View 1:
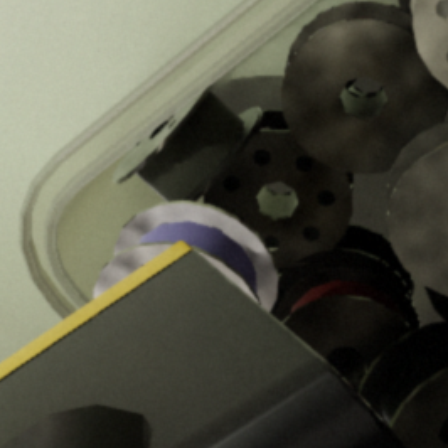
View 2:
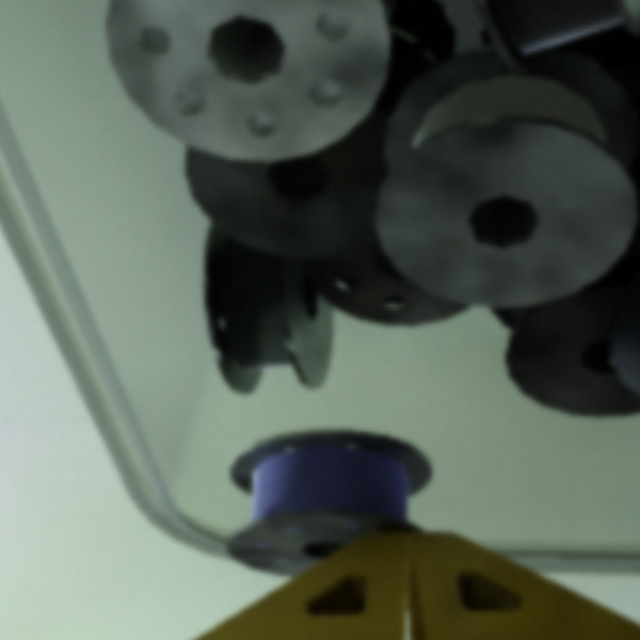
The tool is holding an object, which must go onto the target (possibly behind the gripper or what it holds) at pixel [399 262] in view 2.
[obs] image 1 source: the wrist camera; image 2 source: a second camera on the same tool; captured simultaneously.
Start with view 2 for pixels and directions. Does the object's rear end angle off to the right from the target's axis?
Yes
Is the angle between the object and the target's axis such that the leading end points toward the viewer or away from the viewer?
Toward
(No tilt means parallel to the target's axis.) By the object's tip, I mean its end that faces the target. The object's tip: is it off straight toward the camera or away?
Toward, by 11.6°.
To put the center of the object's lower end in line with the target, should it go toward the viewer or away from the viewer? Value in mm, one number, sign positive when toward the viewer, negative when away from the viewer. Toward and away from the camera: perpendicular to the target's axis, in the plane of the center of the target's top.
7
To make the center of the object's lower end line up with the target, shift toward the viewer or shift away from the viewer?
Toward
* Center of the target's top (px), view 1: [277, 201]
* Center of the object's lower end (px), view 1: [195, 270]
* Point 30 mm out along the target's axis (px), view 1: [259, 308]
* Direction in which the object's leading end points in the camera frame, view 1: [0.26, -0.48, 0.84]
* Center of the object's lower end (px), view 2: [330, 470]
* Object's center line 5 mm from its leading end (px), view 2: [329, 515]
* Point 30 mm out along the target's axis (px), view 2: [376, 499]
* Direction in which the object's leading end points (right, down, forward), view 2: [0.04, -0.96, 0.29]
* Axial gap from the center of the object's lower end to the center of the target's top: 23 mm
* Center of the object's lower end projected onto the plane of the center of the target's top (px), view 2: [350, 302]
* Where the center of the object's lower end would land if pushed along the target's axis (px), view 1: [216, 194]
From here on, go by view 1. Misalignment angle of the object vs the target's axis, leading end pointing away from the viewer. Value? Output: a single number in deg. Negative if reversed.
-11.8
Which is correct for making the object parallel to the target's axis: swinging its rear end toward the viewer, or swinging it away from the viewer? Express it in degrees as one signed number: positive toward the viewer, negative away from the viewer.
11.8
